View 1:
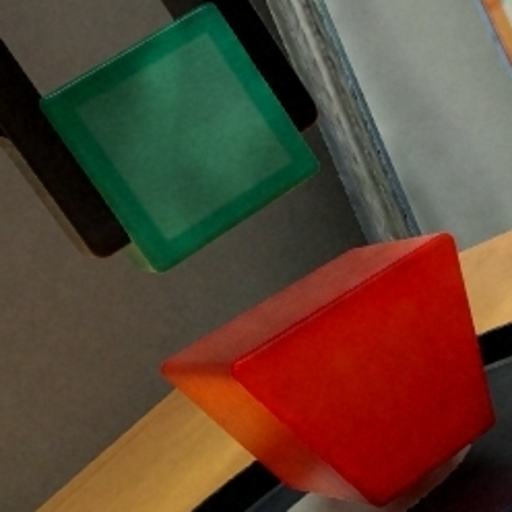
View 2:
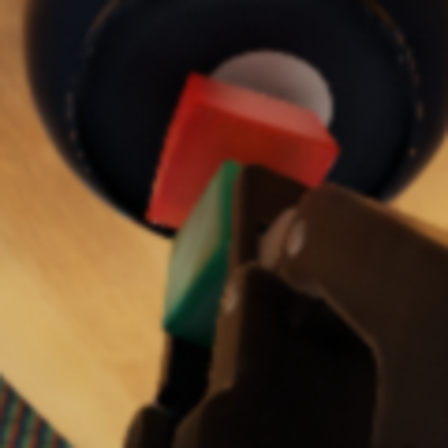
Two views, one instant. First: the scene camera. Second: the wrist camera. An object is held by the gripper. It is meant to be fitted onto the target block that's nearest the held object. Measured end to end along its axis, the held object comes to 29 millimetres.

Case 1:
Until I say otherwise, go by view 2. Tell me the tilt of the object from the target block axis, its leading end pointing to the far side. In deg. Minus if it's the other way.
4.4
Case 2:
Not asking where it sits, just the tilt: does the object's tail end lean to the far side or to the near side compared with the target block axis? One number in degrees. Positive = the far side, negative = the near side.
-4.4
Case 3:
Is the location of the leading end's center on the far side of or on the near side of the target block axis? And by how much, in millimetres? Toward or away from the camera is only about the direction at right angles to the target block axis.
2.5 mm to the near side
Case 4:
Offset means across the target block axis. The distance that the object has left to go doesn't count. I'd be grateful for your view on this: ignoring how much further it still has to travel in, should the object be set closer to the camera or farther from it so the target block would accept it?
farther
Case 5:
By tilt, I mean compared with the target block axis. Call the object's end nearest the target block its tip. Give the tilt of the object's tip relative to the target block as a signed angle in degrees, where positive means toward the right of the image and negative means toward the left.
-1.9°
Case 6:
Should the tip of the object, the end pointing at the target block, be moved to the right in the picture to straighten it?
Yes
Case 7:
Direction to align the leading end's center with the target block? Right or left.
Left
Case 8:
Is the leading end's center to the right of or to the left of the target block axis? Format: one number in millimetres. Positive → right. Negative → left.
2.8
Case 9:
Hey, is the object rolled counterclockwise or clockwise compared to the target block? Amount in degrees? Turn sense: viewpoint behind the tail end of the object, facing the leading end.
8.6° clockwise
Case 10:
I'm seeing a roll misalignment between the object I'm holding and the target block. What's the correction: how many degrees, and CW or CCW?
8.6° CCW
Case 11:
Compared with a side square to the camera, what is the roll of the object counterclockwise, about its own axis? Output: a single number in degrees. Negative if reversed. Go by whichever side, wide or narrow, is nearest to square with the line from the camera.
-30.5
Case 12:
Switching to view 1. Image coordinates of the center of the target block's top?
(299, 298)
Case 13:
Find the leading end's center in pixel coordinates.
(228, 222)
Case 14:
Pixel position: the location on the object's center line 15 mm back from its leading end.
(171, 140)
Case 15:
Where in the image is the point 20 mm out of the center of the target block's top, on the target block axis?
(236, 186)
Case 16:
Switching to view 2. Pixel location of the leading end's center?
(249, 223)
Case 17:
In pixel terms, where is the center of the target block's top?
(238, 189)
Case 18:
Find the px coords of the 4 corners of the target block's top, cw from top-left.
(190, 104), (341, 151), (279, 259), (144, 221)
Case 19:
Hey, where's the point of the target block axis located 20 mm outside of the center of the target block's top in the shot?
(236, 244)
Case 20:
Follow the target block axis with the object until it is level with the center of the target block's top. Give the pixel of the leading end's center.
(250, 181)
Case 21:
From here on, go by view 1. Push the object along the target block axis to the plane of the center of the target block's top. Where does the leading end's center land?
(277, 309)
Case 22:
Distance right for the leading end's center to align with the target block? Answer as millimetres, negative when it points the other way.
3.7
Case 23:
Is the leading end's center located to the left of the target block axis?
Yes
